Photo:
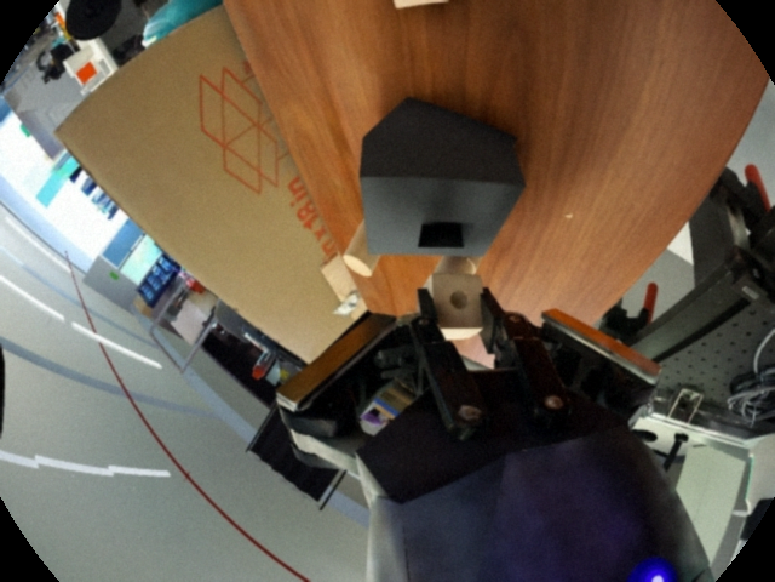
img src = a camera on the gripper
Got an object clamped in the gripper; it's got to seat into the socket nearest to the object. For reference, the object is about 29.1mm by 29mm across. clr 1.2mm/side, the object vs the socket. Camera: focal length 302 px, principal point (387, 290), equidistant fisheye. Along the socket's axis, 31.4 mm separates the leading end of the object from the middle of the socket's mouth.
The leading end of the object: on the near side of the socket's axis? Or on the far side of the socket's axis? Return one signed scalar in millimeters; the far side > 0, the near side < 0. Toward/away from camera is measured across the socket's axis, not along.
0.5
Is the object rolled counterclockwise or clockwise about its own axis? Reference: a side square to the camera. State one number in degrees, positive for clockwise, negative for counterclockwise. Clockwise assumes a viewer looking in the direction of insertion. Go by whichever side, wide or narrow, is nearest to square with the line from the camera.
19.0
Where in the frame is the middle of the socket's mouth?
(444, 235)
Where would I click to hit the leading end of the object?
(449, 283)
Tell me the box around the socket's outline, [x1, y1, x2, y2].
[417, 221, 475, 248]
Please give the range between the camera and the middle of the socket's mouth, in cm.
19.0 cm
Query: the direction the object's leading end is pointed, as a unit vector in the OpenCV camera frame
[0.00, -0.94, 0.35]
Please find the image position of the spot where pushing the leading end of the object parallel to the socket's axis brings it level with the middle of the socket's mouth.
(445, 236)
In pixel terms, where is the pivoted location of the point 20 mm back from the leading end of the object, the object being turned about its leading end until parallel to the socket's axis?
(451, 316)
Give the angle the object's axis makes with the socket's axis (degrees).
0.6
